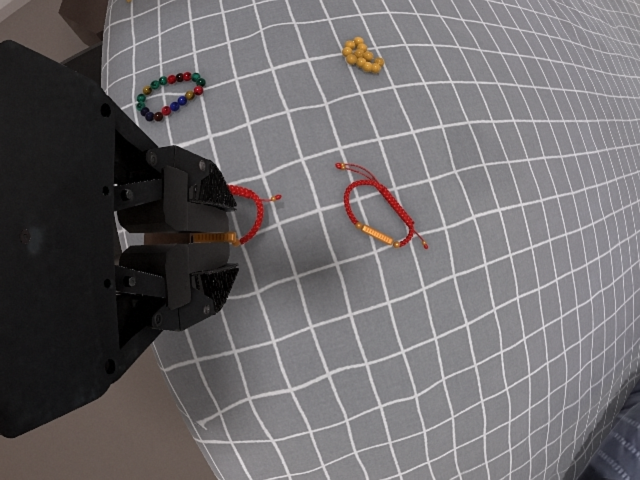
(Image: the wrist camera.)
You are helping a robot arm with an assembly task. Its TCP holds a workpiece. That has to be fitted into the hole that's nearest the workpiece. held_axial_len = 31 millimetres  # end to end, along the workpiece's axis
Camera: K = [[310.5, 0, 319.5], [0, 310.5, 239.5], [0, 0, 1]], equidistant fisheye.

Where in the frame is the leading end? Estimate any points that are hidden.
(194, 237)
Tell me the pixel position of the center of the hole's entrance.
(192, 241)
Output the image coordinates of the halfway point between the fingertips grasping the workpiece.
(222, 237)
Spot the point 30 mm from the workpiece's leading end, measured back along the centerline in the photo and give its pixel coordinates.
(235, 237)
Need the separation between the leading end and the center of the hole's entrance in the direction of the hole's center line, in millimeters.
1.5 mm
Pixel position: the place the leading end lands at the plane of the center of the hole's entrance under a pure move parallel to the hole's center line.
(192, 237)
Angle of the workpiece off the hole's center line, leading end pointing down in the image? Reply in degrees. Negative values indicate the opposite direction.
0.0
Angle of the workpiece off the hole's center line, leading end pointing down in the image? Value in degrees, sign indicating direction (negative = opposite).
0.0
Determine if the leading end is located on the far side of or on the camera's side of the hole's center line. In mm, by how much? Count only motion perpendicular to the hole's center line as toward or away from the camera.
Hard to tell from this view: probably between 3.0 mm to the camera's side and 8.0 mm to the far side. A closer look or another angle would help.
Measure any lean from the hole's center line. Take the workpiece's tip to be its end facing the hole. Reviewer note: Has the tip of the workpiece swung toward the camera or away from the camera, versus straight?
The tip has swung 11.3° away from the camera.
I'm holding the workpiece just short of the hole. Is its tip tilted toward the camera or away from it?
Away from the camera.
